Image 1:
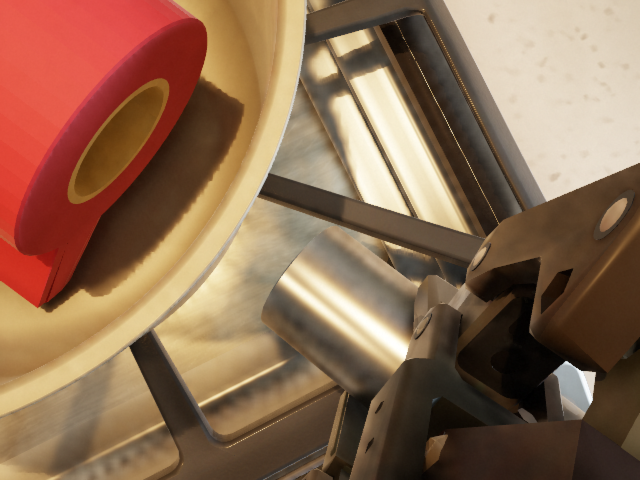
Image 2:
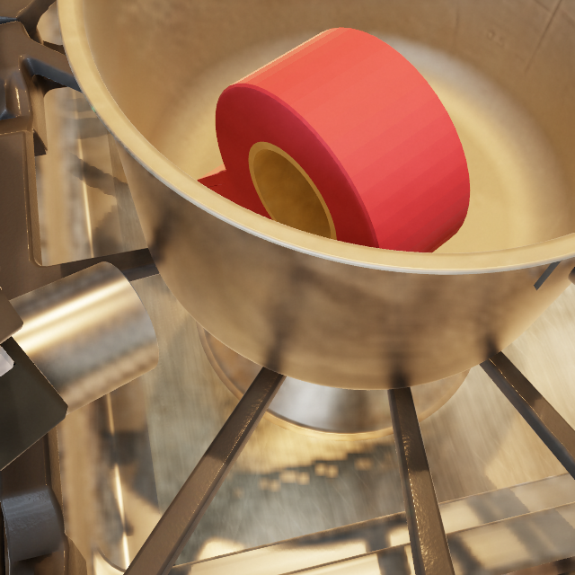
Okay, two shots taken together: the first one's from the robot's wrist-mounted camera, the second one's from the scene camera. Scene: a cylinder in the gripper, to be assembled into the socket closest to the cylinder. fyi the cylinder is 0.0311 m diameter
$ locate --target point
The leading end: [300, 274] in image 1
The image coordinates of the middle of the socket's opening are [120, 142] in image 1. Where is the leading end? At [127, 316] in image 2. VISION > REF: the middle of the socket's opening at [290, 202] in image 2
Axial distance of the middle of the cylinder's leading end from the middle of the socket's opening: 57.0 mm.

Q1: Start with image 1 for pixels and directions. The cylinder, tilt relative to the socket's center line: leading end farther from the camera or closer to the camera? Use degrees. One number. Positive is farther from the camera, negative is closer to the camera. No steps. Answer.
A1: 14.2
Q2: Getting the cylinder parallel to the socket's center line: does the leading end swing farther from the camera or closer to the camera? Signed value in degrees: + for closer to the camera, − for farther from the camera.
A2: 14.2
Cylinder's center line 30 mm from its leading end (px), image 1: [393, 347]
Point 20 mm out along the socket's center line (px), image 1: [183, 189]
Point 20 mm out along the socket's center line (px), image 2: [236, 239]
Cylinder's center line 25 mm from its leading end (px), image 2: [36, 358]
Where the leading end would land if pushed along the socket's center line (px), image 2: [291, 204]
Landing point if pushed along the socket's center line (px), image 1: [122, 140]
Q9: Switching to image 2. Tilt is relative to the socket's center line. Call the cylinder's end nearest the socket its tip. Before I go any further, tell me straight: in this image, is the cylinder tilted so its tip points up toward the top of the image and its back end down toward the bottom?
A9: No
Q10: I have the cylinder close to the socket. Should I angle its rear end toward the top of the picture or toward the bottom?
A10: Bottom
